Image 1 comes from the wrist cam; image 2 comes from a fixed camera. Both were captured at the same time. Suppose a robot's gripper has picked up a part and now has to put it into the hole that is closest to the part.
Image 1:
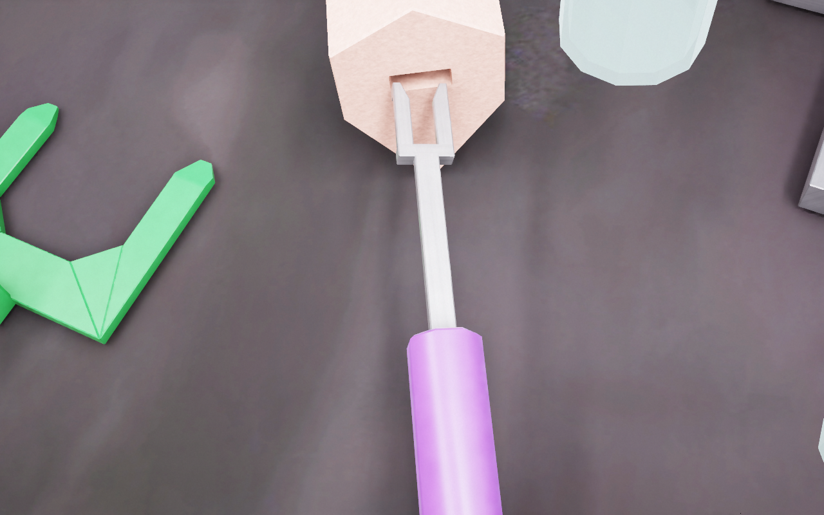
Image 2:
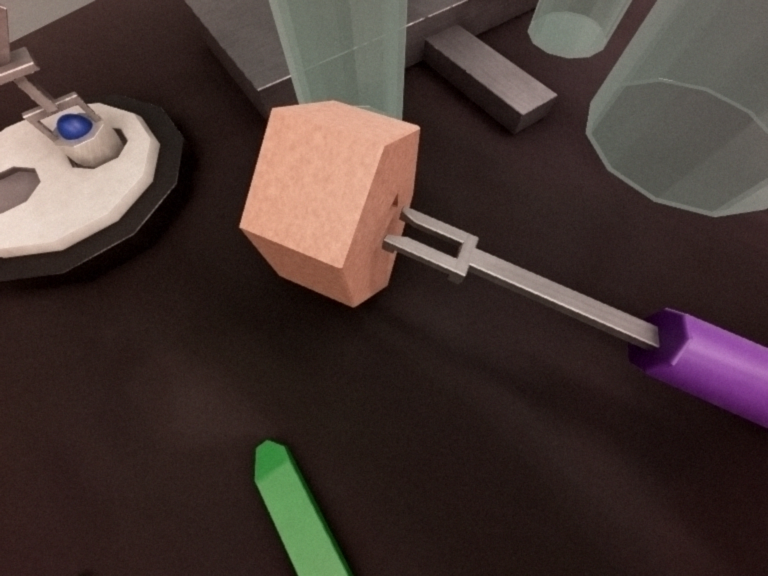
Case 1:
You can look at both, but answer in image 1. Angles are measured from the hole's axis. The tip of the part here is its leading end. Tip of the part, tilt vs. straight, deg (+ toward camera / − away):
4.9°
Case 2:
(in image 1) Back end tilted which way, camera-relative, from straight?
Away from the camera.
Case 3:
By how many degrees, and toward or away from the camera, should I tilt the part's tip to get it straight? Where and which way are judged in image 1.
4.9 degrees, away from the camera.
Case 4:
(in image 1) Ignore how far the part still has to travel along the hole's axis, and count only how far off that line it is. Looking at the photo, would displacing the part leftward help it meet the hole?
No
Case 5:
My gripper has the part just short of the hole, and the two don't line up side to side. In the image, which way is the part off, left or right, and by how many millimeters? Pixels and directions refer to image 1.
Left, 0.7 mm
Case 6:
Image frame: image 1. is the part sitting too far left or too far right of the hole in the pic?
too far left
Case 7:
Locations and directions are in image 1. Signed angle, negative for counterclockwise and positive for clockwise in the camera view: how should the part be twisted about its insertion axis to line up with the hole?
-12.2°
